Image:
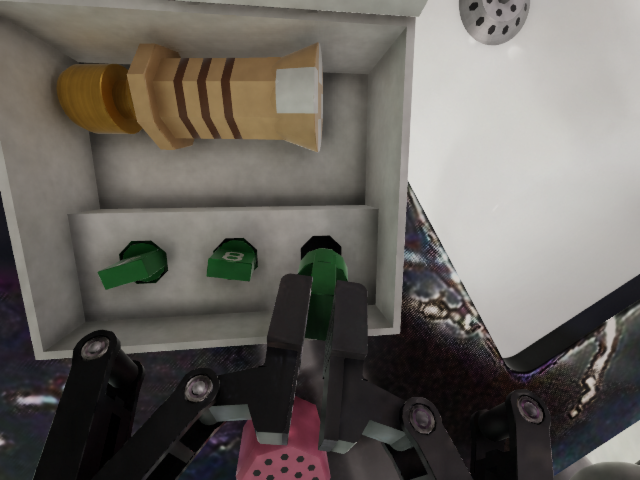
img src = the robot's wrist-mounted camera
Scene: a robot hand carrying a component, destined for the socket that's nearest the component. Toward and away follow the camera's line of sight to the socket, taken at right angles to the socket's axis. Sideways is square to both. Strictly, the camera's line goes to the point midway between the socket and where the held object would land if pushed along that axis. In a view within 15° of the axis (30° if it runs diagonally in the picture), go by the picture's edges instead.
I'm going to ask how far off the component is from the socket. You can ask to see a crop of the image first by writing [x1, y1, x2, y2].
[240, 190, 420, 370]
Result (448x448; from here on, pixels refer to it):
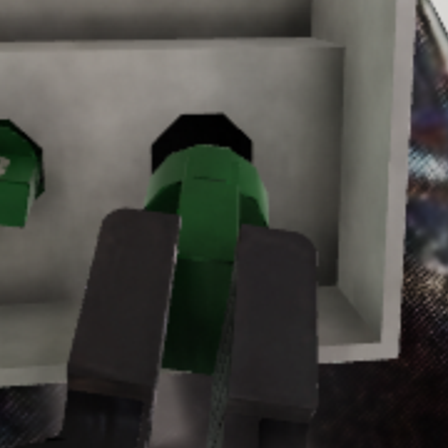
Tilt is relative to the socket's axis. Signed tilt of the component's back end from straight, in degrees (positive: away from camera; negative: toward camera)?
+8°
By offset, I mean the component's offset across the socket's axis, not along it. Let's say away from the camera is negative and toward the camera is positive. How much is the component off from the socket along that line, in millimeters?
+3.7 mm
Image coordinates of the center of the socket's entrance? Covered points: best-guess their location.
[202, 164]
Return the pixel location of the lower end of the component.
[207, 189]
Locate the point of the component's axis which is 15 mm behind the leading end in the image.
[201, 252]
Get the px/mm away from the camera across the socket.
5.5
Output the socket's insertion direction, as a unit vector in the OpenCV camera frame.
[-0.13, -0.19, 0.97]
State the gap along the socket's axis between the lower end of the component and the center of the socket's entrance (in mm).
25.3
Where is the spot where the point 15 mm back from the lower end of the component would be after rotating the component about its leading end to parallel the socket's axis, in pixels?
[225, 224]
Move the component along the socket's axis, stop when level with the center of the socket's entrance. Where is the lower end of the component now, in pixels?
[187, 149]
